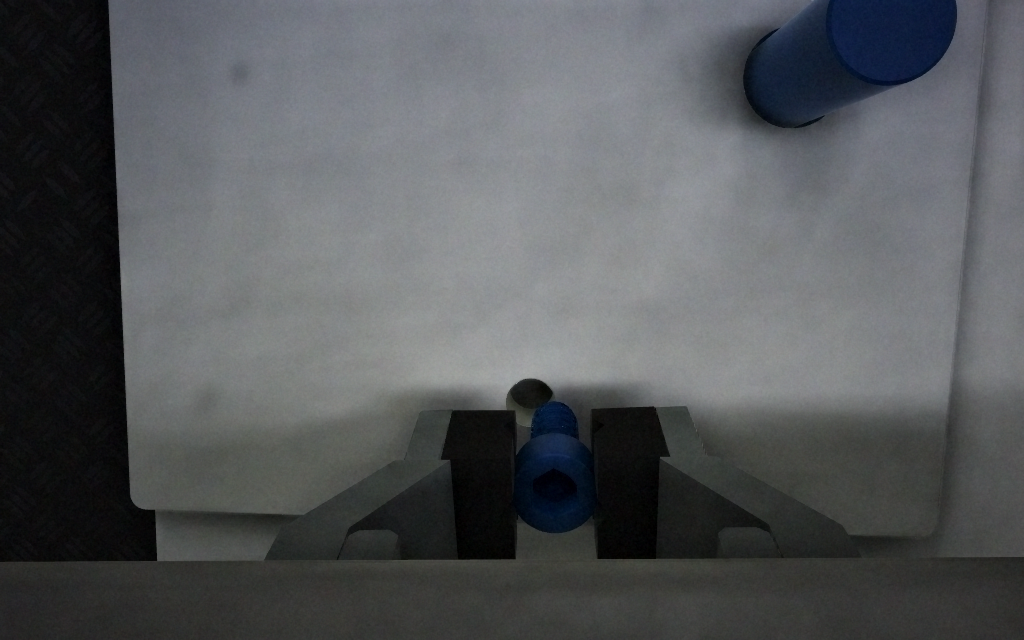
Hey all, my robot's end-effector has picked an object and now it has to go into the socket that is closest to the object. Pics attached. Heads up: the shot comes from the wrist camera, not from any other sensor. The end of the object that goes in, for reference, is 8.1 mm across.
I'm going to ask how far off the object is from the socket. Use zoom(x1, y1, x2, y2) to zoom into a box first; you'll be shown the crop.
zoom(450, 340, 630, 520)
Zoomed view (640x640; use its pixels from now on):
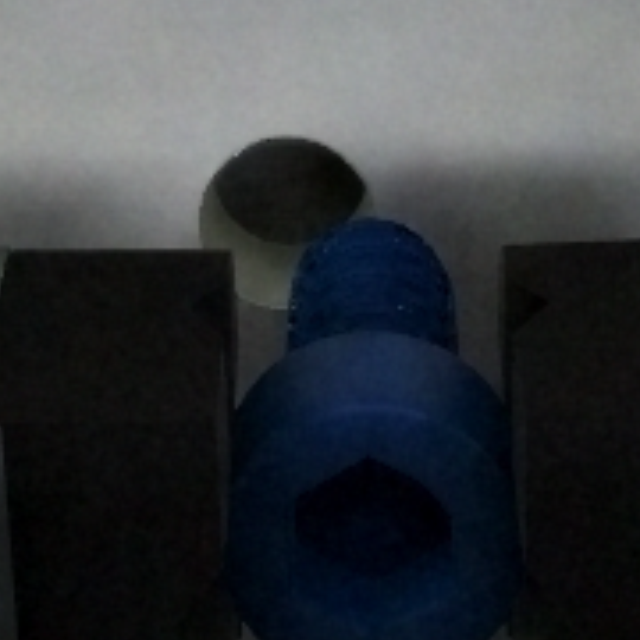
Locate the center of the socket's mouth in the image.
[287, 224]
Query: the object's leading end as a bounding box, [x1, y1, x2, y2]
[289, 217, 454, 372]
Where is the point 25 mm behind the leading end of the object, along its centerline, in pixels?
[372, 518]
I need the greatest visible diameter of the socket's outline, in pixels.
172 px
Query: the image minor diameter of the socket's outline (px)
167 px
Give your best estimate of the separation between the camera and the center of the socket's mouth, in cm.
13.8 cm
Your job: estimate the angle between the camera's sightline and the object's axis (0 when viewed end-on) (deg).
21°
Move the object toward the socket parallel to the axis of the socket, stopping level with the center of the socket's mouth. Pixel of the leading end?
[370, 277]
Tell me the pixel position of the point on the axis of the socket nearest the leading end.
[286, 241]
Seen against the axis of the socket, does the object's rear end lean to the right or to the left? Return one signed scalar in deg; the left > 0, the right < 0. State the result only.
1
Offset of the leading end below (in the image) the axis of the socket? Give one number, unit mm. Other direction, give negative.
2.8
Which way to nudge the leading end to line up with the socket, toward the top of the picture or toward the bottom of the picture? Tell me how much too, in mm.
Up, 2.8 mm
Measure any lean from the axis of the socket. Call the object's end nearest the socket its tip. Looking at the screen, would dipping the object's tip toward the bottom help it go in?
Yes
